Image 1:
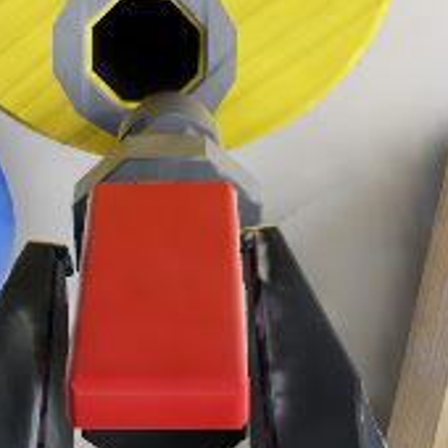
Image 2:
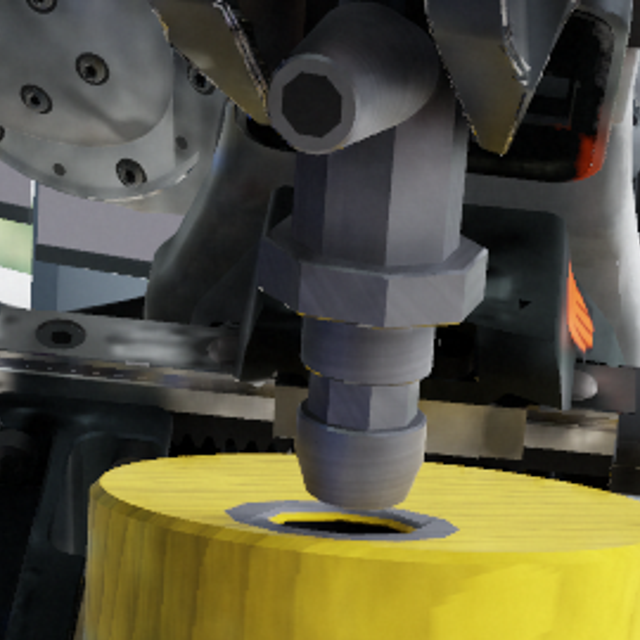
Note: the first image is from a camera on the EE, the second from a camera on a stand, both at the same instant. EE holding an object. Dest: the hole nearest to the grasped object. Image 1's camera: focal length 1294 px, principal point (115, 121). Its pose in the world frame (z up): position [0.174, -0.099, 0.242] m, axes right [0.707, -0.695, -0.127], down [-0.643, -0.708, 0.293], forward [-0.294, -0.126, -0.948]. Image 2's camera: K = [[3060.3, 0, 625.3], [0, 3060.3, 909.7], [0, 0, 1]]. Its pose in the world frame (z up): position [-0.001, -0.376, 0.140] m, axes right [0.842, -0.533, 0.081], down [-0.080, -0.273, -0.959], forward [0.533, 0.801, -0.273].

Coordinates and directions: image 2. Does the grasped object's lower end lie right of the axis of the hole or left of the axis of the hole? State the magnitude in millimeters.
right, 1.1 mm
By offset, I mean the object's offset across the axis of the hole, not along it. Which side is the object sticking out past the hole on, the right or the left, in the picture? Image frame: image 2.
right
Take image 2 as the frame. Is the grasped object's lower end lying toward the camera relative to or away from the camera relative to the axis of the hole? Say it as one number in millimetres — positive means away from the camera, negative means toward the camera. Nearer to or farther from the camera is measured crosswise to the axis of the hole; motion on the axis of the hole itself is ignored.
-8.4
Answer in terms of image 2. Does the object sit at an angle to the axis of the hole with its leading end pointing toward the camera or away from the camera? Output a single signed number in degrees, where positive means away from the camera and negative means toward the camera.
12
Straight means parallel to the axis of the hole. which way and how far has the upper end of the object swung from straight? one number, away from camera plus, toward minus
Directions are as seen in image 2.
-12°
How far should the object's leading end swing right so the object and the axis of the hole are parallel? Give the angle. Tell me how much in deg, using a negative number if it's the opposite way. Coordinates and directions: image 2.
1
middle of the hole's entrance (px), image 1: (144, 52)
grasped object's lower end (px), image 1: (170, 126)
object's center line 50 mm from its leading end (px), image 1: (163, 413)
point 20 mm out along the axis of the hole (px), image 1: (124, 99)
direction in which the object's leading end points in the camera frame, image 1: [0.05, -0.48, 0.88]
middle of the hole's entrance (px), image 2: (342, 521)
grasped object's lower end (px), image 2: (356, 493)
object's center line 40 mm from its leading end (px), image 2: (388, 62)
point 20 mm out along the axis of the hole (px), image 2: (354, 311)
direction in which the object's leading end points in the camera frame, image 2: [-0.11, 0.88, 0.46]
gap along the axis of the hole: 4.0 mm
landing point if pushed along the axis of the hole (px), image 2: (353, 535)
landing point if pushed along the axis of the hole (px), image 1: (173, 116)
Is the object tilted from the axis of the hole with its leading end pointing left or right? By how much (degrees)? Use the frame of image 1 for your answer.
left, 8°
